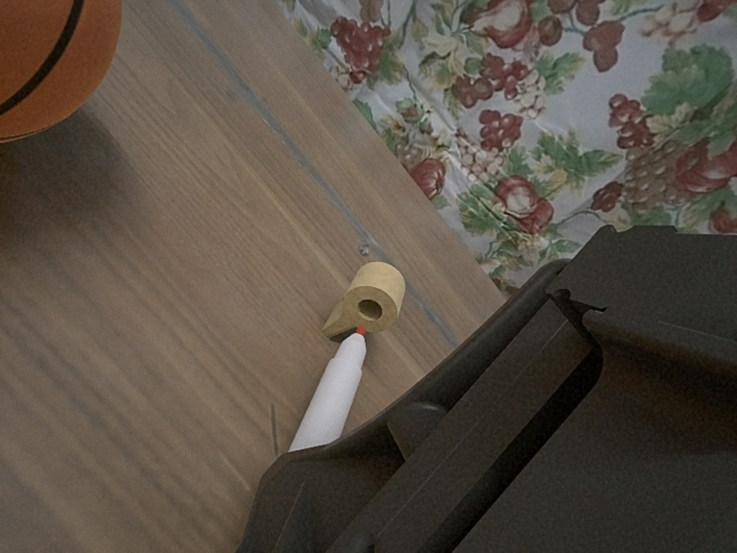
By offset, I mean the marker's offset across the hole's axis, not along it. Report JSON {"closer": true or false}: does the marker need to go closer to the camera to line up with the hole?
{"closer": true}
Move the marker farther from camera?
No
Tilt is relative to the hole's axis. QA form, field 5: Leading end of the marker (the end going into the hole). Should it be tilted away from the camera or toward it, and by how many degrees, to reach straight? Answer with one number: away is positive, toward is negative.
10°
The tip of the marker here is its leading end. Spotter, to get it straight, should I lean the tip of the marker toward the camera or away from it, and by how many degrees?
Away from the camera, 10°
